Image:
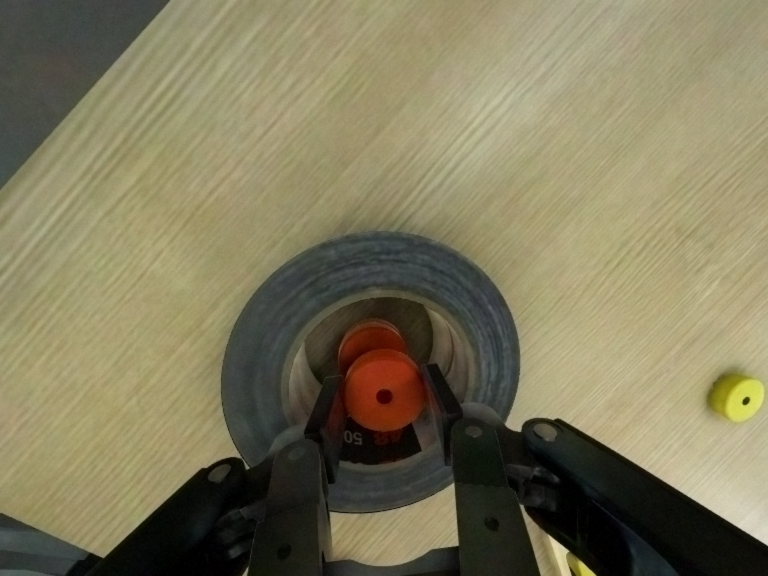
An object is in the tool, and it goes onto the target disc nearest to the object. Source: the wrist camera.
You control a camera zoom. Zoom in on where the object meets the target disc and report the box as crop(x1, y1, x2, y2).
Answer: crop(320, 260, 480, 420)
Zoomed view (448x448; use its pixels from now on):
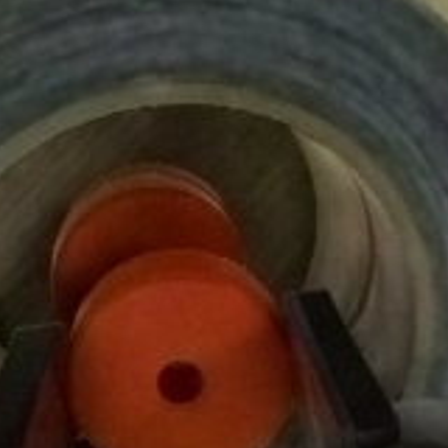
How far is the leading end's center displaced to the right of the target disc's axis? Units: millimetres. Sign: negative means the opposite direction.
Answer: +2
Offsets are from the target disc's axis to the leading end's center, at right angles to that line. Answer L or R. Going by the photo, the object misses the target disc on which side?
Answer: R
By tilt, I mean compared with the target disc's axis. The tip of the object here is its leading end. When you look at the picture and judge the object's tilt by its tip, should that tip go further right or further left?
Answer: The tip should go further left.
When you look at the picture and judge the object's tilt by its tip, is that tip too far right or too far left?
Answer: The tip is too far right.
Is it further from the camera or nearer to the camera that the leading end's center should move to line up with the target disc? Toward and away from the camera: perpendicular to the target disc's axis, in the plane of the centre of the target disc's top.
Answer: Nearer
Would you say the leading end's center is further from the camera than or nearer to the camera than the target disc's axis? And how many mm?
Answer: 7 mm further
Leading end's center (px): (178, 346)
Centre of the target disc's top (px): (151, 283)
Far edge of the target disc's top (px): (175, 368)
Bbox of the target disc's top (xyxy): [52, 190, 245, 372]
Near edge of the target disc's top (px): (125, 193)
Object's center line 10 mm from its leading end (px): (180, 381)
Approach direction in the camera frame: [-0.16, -0.18, 0.97]
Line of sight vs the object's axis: 31 deg
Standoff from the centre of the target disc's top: 12 mm
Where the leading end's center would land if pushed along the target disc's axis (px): (168, 313)
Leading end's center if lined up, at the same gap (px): (160, 314)
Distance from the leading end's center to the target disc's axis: 7 mm
